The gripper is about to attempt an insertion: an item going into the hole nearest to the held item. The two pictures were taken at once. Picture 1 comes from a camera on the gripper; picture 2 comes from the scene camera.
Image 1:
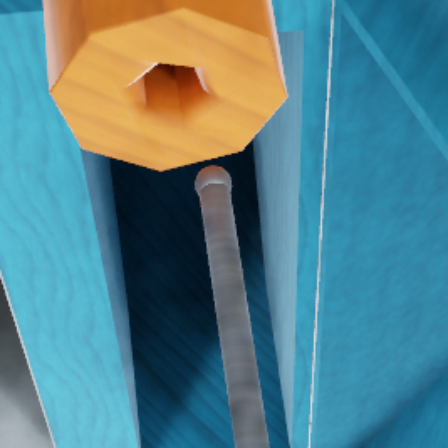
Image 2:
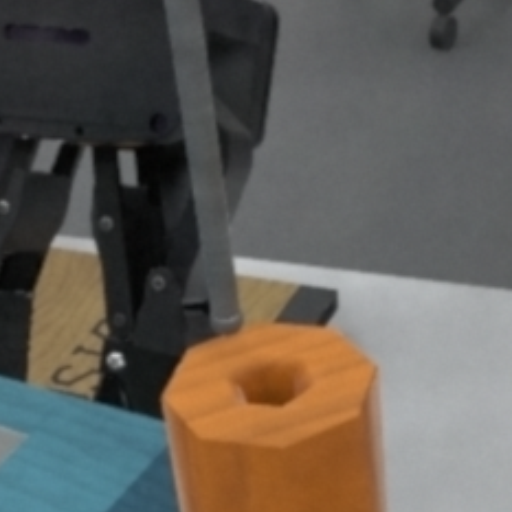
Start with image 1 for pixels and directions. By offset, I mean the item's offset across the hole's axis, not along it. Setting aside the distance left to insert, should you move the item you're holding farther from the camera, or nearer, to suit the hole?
Nearer
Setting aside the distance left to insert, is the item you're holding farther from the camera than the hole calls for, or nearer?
Farther
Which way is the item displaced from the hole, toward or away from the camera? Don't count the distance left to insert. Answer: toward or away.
away
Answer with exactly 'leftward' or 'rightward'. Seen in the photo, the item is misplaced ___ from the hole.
rightward
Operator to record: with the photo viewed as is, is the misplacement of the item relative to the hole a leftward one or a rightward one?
Rightward
